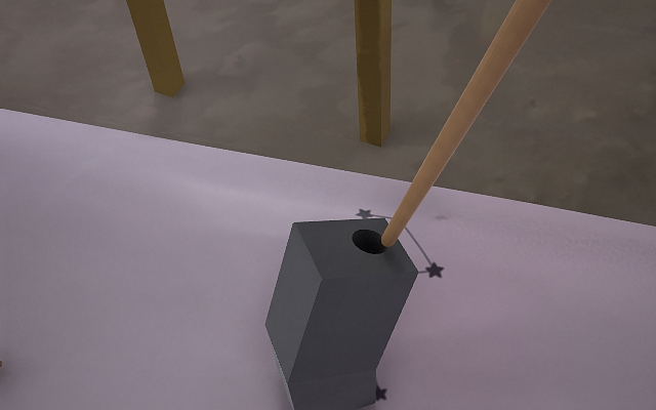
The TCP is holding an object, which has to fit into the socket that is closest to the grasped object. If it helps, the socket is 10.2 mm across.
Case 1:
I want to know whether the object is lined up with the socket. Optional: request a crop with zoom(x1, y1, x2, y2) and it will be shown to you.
zoom(330, 180, 490, 340)
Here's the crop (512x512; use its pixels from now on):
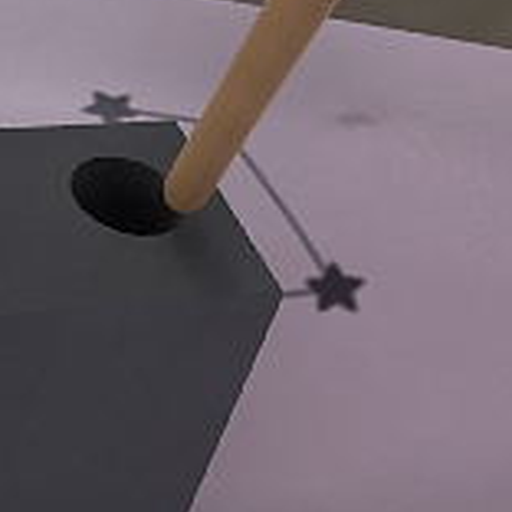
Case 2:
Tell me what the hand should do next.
Tilt the object's tail end 7° left and 7° to the far side, pivoting on its leading end. Move the object 4.4 mm left. Then push it straight in.
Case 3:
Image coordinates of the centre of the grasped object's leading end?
(179, 200)
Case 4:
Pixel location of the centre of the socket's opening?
(127, 195)
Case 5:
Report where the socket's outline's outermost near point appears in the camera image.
(113, 230)
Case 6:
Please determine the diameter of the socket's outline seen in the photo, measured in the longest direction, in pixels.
118
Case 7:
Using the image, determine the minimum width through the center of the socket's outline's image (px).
71
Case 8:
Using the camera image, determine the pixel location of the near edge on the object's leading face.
(174, 215)
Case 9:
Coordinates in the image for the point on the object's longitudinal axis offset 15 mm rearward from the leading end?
(249, 85)
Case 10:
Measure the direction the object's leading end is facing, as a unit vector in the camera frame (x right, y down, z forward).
[-0.32, 0.66, 0.68]
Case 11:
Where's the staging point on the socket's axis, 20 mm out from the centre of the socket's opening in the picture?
(194, 12)
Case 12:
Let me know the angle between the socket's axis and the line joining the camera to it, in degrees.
53
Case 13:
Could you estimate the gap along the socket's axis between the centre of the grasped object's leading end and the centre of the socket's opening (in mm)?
1.8
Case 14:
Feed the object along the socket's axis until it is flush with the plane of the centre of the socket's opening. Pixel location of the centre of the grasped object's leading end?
(173, 215)
